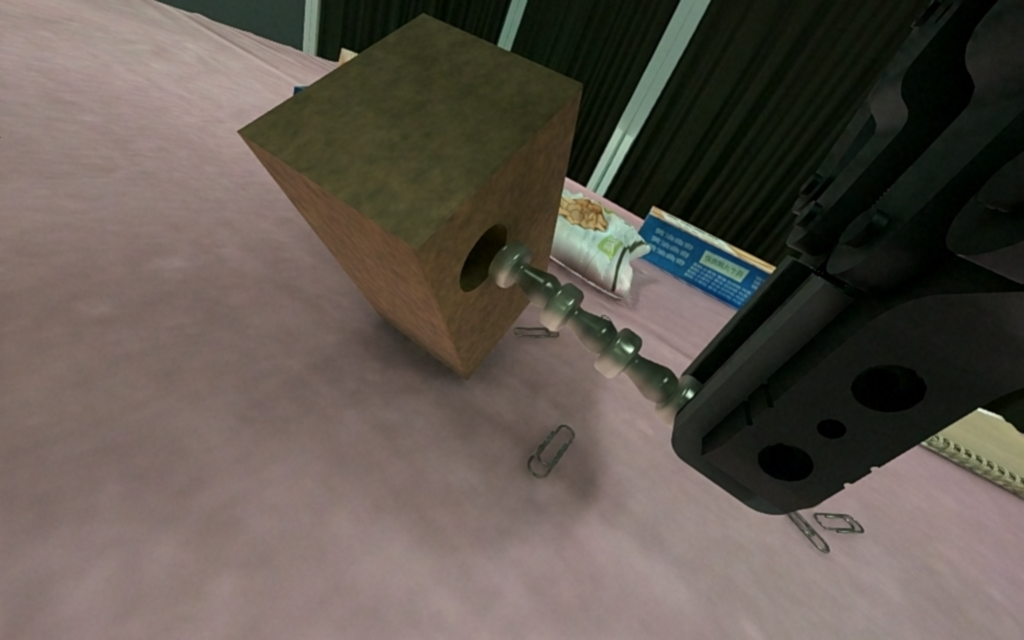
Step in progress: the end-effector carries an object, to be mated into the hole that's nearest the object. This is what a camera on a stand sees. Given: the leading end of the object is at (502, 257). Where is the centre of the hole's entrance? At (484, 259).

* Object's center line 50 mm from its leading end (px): (678, 393)
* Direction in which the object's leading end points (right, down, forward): [-0.76, -0.62, 0.19]
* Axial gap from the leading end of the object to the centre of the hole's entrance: 1.8 mm
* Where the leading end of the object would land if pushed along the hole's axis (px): (496, 254)

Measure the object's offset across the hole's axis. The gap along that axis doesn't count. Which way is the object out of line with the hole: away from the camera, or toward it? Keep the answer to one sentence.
It is out of line away from the camera.

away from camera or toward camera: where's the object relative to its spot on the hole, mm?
away from camera, 4.8 mm

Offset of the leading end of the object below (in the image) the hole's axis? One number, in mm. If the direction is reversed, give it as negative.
-2.4

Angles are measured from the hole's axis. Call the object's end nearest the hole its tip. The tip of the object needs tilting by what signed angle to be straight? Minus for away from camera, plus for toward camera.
-2°
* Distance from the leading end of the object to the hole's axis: 5.4 mm
